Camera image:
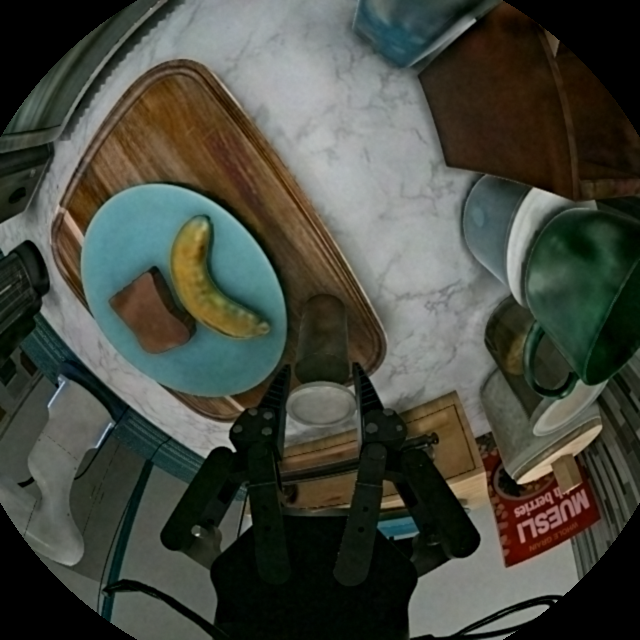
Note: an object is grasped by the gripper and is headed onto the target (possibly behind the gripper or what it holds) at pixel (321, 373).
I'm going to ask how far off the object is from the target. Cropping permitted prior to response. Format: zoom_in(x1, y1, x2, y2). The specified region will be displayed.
zoom_in(260, 320, 390, 450)
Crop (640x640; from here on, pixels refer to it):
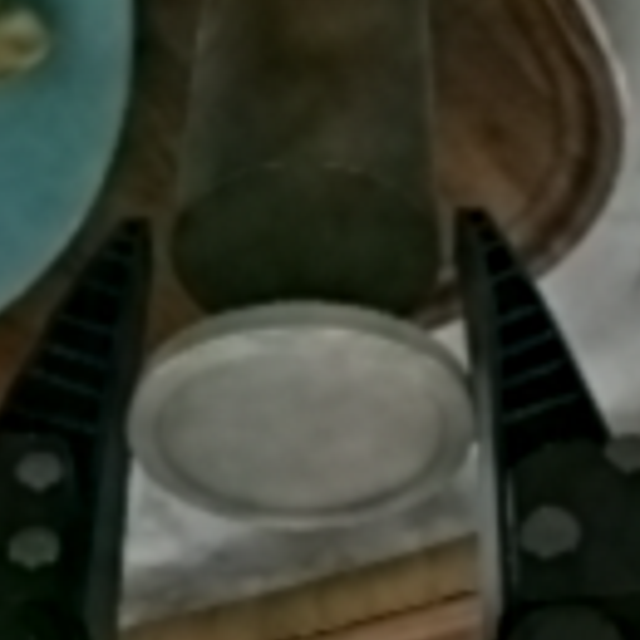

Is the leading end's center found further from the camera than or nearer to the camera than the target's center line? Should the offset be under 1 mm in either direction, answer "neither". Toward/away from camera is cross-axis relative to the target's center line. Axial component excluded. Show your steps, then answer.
Leading end at (302, 410), target at (304, 263)
Gap along the axis ≈ 29.2 mm
Pushed straight on, it lands at (308, 241)
Its miss has a component of 22.4 px nearer to the camera
Scale that way ≈ 4.89 px/mm
Offset = 22.4 / 4.89 = 4.6 mm
So: Nearer

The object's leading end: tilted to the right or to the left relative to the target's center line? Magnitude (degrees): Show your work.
Leading end at (302, 410)
10 mm back along its center line: (301, 477)
If it were straight, that would be at (300, 477)
The difference has a component of 1.7 px to the right
At about 8.54 px/mm, that's 1.7 / 8.54 = 0.2 mm
Its rear end leans asin(0.2 / 10) = 1° that way, so its leading end points to the left
So: 1 degree left

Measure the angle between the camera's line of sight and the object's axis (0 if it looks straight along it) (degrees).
54
